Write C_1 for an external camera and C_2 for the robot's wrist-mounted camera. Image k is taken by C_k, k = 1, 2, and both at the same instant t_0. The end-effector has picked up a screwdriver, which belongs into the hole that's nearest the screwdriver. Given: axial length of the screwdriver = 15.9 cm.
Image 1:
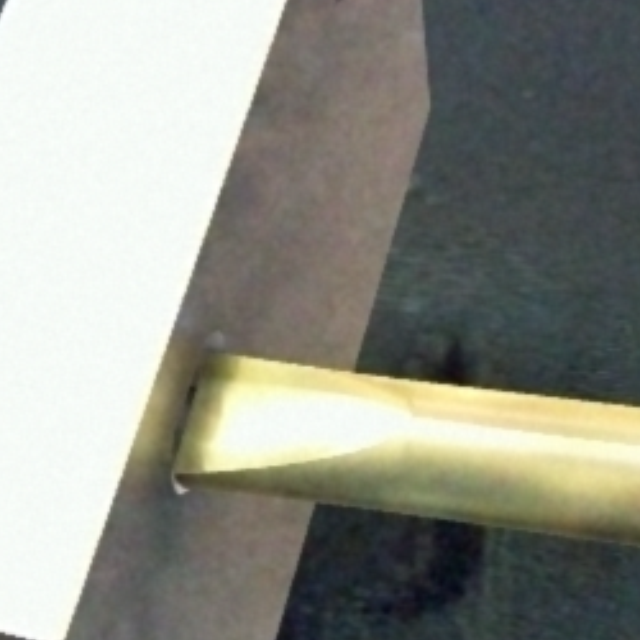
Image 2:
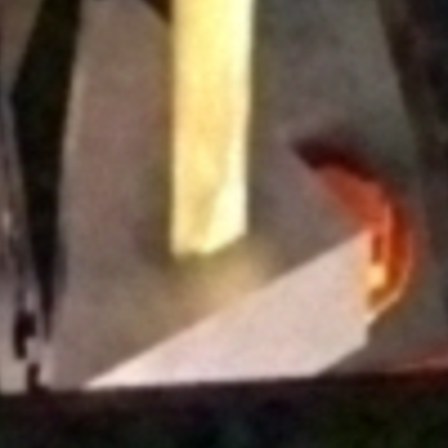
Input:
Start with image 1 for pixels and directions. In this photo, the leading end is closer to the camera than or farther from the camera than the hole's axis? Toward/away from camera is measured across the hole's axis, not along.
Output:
closer

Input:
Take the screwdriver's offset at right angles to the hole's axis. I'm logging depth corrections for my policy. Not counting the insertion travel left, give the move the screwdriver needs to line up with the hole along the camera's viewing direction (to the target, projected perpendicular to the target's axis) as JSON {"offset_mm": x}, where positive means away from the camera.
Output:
{"offset_mm": 6.1}

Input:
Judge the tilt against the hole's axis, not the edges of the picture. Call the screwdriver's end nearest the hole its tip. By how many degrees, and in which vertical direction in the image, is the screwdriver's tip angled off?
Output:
5° down

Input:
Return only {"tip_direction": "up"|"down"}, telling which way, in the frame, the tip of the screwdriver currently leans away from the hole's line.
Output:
{"tip_direction": "down"}

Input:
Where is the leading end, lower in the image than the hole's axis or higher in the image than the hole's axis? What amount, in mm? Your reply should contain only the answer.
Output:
lower, 0.7 mm

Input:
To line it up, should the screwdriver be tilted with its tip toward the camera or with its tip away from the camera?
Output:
Tilt it 5° with its tip toward the camera.

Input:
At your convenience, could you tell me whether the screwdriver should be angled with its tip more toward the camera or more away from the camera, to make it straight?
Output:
Toward
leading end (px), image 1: (192, 418)
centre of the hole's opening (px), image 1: (199, 412)
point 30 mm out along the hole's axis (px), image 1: (520, 482)
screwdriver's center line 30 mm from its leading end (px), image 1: (526, 462)
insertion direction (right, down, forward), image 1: [-0.96, -0.19, 0.22]
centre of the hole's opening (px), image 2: (176, 234)
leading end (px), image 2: (209, 244)
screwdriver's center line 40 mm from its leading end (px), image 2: (212, 64)
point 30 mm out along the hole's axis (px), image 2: (173, 88)
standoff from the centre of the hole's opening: 1.1 mm
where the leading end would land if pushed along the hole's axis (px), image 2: (209, 248)
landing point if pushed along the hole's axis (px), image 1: (180, 416)
